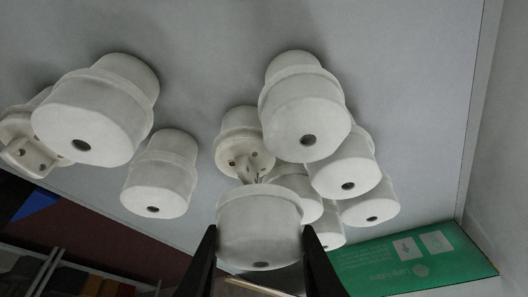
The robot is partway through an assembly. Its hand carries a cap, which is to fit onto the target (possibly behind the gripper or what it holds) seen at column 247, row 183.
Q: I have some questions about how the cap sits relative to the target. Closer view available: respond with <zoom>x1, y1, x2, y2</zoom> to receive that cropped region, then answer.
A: <zoom>170, 137, 330, 297</zoom>
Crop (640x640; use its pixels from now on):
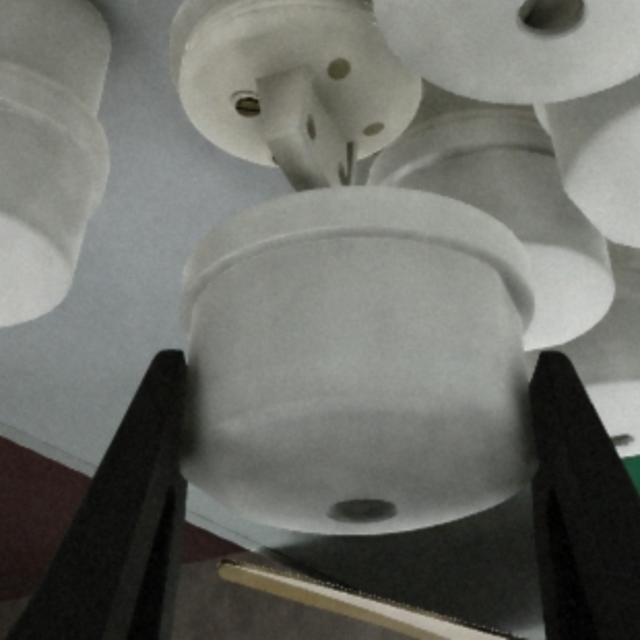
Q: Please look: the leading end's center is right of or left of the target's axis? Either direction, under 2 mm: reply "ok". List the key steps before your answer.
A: Leading end at [357, 284], target at [310, 186]
Gap along the axis ≈ 18.3 mm
Pushed straight on, it lands at [356, 182]
Its miss has a component of 45.4 px right
Scale that way ≈ 6.2 px/mm
Offset = 45.4 / 6.2 = 7.3 mm
Answer: Right
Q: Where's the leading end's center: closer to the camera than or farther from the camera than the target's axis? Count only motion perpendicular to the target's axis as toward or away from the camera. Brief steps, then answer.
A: Leading end at [357, 284], target at [310, 186]
Gap along the axis ≈ 18.3 mm
Pushed straight on, it lands at [356, 182]
Its miss has a component of 4.0 px closer to the camera
Scale that way ≈ 3.67 px/mm
Offset = 4.0 / 3.67 = 1.1 mm
Answer: Closer
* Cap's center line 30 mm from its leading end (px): [362, 501]
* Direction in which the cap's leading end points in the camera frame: [-0.03, -0.72, 0.69]
